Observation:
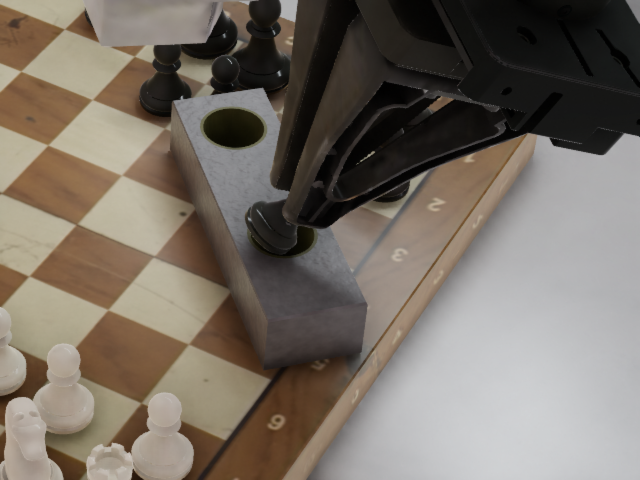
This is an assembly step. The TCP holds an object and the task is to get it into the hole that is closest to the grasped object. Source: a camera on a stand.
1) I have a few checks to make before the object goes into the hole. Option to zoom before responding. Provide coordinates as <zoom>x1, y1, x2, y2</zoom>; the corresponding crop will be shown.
<zoom>180, 200, 340, 360</zoom>
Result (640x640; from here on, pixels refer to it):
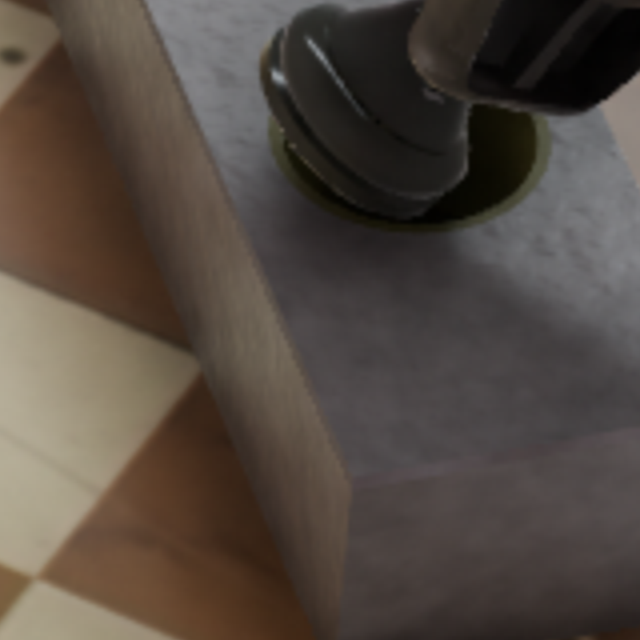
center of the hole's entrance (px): [409, 136]
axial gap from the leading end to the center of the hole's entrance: 4.9 mm
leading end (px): [343, 128]
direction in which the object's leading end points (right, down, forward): [-0.66, 0.60, 0.45]
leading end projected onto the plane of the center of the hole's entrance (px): [339, 181]
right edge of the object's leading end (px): [431, 193]

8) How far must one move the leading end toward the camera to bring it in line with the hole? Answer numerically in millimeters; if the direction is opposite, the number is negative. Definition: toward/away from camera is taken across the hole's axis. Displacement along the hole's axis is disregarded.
-5.2

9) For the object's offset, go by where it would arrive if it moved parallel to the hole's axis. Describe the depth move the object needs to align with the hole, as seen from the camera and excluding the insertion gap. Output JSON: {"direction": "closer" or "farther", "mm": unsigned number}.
{"direction": "farther", "mm": 5.2}
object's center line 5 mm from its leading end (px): [392, 84]

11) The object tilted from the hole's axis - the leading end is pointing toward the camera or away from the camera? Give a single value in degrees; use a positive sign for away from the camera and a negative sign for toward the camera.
-8

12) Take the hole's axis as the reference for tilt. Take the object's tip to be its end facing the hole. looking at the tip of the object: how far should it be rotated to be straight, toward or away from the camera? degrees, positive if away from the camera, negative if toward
+8°

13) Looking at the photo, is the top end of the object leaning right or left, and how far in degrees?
Right, 37°
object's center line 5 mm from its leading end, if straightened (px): [348, 74]
